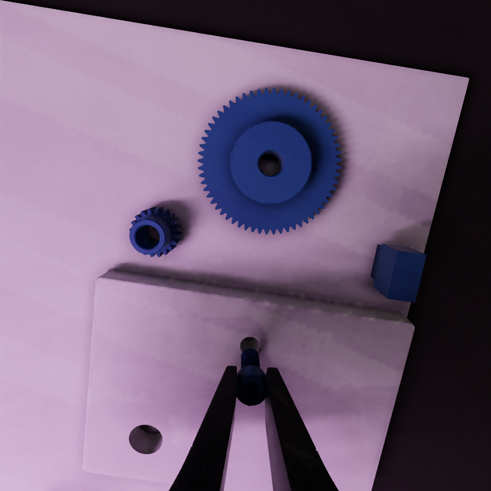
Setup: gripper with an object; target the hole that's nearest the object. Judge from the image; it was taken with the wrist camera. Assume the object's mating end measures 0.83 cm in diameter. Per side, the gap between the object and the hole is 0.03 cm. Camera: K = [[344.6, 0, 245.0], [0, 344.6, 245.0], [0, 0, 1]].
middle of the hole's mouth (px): (249, 346)
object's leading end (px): (249, 356)
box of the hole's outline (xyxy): [240, 337, 259, 354]
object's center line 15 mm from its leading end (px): (250, 372)
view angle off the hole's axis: 28 degrees
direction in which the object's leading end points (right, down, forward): [0.00, -0.14, 0.99]
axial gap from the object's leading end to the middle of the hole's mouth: 4.0 mm
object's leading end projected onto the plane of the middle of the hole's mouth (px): (249, 351)
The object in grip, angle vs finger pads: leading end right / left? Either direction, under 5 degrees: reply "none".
none
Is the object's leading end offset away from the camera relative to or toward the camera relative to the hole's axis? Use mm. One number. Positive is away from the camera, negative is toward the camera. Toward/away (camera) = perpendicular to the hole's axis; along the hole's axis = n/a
3.0
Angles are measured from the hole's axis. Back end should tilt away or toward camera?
away
